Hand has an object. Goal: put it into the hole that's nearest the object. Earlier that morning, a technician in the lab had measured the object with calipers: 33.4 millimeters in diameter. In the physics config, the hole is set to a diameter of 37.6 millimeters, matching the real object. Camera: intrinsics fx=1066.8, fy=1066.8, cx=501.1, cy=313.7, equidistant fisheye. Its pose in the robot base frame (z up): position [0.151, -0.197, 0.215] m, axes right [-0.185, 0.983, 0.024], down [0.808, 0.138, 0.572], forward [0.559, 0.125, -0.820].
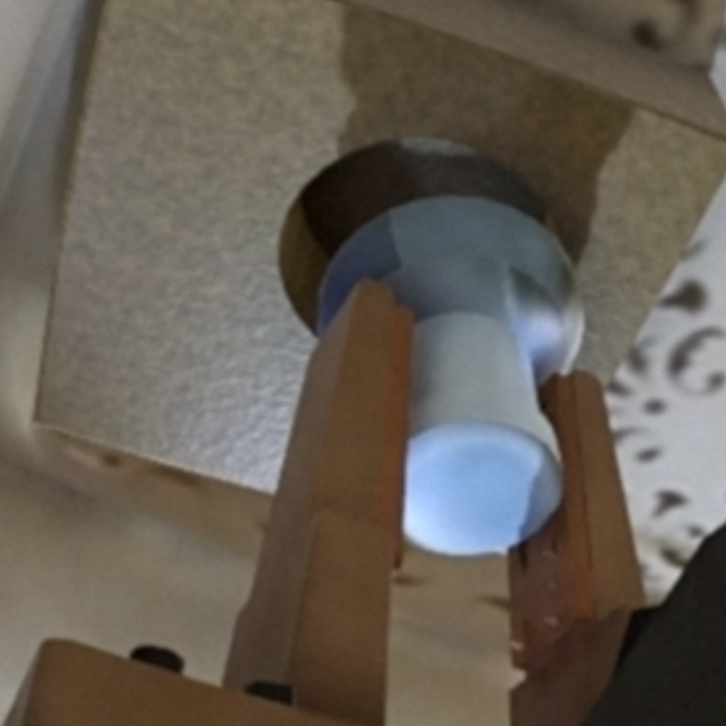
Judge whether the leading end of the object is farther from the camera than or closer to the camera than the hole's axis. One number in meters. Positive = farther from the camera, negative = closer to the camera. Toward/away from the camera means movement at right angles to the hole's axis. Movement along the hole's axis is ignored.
0.002
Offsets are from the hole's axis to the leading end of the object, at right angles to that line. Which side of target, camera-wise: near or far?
Far.
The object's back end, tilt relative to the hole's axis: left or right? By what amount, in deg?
right, 5°
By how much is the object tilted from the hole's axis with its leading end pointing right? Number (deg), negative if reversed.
-5
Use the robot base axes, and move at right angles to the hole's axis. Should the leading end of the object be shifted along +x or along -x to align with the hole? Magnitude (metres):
-x, 0.002 m
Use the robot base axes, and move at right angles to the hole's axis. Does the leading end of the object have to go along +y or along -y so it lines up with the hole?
-y
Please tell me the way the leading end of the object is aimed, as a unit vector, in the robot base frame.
[0.02, -0.08, -1.00]
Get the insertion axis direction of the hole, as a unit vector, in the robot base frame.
[0.00, 0.00, -1.00]
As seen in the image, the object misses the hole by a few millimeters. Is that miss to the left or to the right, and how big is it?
To the right, 4 mm
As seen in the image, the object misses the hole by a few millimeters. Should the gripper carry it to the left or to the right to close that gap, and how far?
To the left, 4 mm
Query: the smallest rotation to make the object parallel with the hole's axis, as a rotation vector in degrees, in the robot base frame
[5, 1, 0]
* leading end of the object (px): (449, 311)
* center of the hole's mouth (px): (418, 266)
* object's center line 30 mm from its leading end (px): (468, 471)
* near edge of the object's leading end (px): (456, 195)
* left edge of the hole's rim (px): (277, 259)
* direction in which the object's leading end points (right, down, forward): [-0.11, -0.57, 0.82]
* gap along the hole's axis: 0.007 m
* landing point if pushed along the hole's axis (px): (450, 280)
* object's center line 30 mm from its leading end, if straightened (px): (445, 473)
